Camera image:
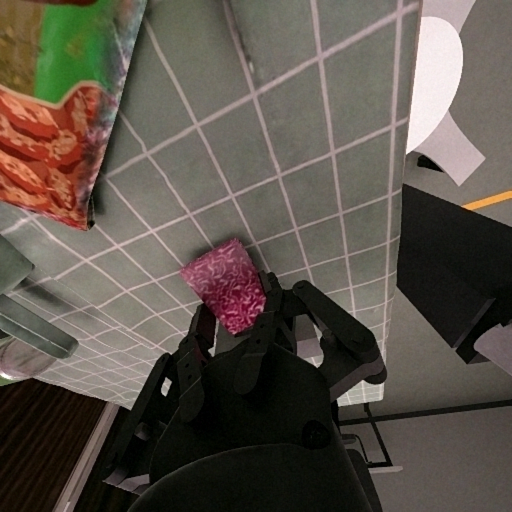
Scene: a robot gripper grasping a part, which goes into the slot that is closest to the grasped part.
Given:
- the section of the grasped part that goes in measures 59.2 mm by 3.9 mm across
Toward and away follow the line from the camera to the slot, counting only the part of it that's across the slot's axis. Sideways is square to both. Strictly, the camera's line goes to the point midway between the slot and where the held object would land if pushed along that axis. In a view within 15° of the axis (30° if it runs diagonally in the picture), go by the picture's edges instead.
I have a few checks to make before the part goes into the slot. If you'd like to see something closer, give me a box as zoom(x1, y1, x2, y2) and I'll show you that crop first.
zoom(160, 220, 320, 380)
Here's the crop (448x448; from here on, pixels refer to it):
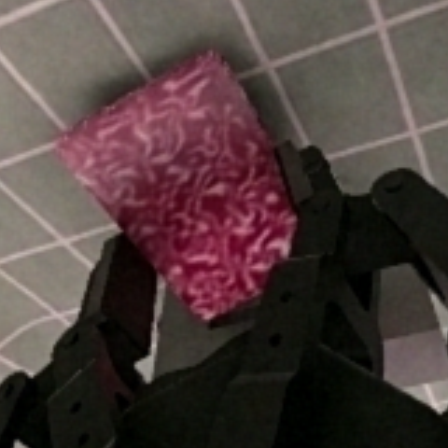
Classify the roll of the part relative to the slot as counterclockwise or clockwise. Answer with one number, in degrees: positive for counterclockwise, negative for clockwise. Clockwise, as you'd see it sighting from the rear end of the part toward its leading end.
+12
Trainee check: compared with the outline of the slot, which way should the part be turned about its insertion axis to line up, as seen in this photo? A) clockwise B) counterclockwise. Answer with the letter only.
A
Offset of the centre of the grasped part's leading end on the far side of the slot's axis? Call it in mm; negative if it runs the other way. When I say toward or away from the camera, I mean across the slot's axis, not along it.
+5.8
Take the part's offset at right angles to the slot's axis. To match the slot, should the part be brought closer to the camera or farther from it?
Closer
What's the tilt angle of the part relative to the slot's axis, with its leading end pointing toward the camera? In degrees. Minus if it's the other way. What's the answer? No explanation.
+14
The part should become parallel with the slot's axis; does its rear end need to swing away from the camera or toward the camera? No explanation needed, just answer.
Toward
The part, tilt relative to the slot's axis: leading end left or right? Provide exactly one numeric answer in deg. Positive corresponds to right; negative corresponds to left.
+1
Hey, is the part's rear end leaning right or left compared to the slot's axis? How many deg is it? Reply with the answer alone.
Left, 1°
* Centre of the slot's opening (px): (282, 306)
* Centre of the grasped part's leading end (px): (268, 284)
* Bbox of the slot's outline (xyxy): [208, 280, 362, 330]
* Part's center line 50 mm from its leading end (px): (197, 187)
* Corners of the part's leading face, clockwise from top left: (206, 313), (332, 246), (335, 253), (206, 321)
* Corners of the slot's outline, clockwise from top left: (209, 317), (359, 280), (362, 294), (208, 330)
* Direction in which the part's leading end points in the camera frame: [0.48, 0.79, 0.38]
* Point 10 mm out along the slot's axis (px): (272, 292)
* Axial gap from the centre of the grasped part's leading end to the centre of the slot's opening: 7.3 mm
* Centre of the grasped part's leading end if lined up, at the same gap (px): (275, 296)
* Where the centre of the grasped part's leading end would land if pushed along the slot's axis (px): (275, 294)
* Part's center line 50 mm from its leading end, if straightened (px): (212, 201)
